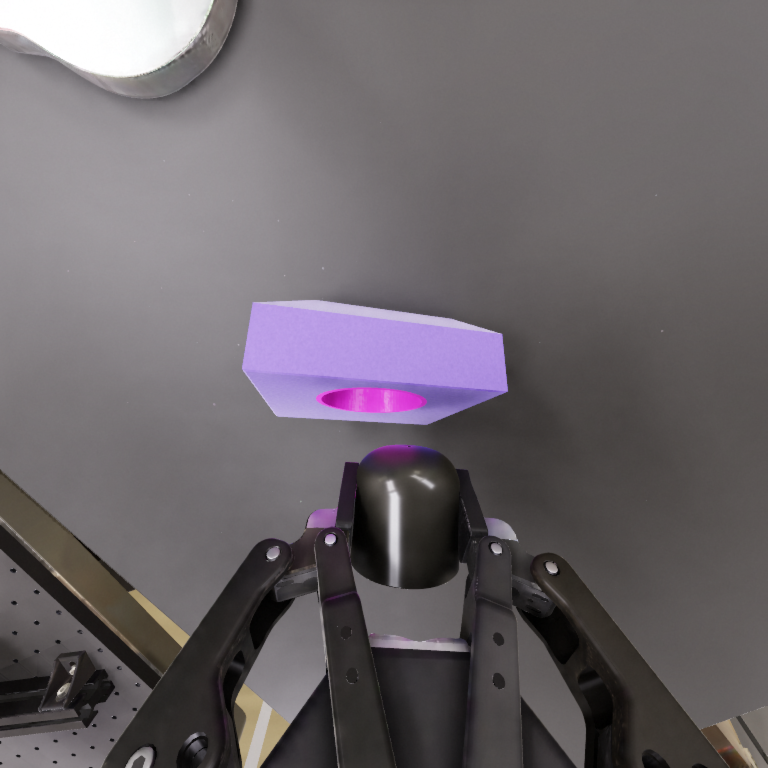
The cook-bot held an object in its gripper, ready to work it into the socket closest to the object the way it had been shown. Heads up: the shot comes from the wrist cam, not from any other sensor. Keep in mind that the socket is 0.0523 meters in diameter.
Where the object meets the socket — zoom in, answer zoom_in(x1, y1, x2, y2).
zoom_in(320, 350, 590, 620)
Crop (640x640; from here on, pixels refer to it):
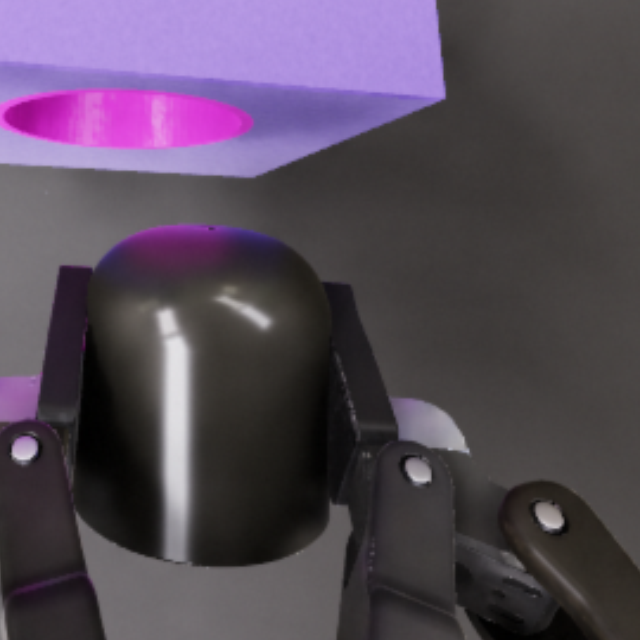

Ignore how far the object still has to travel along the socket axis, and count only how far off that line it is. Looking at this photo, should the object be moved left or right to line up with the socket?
It should be moved left.

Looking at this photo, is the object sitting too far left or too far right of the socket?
It's sitting too far right.

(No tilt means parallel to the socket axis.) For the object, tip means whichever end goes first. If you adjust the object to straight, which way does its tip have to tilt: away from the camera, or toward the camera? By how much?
Away from the camera, 11 degrees

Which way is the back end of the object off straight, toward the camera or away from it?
Away from the camera, by 11°.

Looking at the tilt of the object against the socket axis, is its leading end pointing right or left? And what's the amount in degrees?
right, 2°

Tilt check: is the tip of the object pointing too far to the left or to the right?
right

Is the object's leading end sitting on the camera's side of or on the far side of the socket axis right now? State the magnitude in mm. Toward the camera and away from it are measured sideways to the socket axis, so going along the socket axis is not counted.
Unclear from this view: probably between 9 mm to the camera's side and 1 mm to the far side. I'd look again from closer, or from another side.

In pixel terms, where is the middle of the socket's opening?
(122, 124)

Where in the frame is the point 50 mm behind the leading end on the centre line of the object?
(198, 476)

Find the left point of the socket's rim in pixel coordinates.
(5, 122)

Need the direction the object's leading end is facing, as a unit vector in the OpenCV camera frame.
[0.05, -0.99, 0.09]

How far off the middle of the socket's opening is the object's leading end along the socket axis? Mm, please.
22 mm

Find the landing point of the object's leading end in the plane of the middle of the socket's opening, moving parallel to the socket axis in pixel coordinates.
(208, 123)
